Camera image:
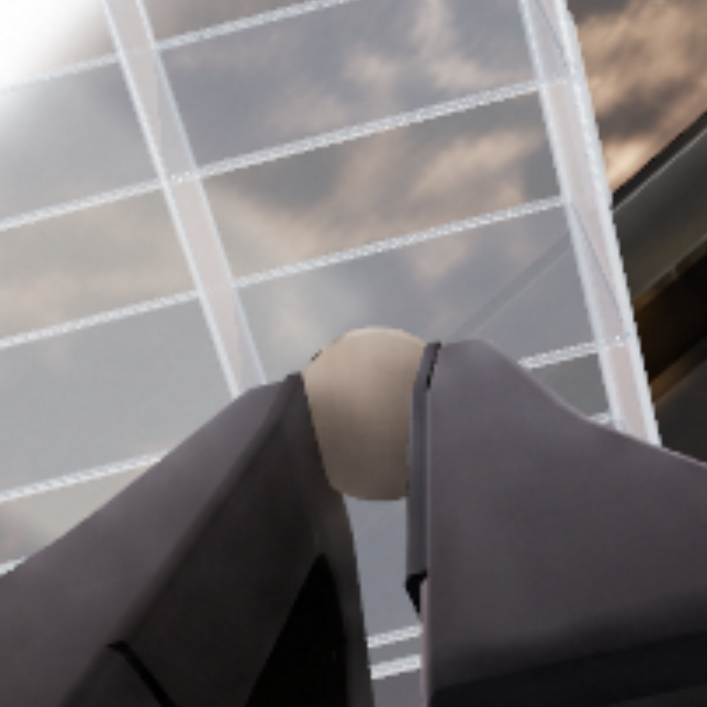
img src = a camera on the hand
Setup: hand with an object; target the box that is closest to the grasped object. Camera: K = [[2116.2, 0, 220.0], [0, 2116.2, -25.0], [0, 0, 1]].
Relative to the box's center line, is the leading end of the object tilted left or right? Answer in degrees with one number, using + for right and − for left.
4.1
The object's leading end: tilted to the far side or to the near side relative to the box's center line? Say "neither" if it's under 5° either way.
Far side
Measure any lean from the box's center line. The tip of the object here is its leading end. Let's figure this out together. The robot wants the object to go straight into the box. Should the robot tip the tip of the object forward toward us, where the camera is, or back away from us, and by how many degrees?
Forward toward us, 29.6 degrees.
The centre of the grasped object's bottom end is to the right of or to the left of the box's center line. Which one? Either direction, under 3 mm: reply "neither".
Left
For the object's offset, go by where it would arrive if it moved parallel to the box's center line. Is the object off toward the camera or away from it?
away
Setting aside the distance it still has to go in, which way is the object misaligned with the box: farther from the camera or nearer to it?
Farther
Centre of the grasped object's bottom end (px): (379, 406)
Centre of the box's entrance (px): (404, 261)
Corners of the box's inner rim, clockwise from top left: (170, 185), (569, 80), (625, 333), (252, 428)
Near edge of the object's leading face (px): (364, 325)
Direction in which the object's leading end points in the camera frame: [0.12, -0.01, 0.99]
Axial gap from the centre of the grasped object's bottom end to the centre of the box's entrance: 9.9 mm
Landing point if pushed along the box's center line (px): (361, 323)
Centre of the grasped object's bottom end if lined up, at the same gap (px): (424, 343)
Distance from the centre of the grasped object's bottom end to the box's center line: 6.4 mm
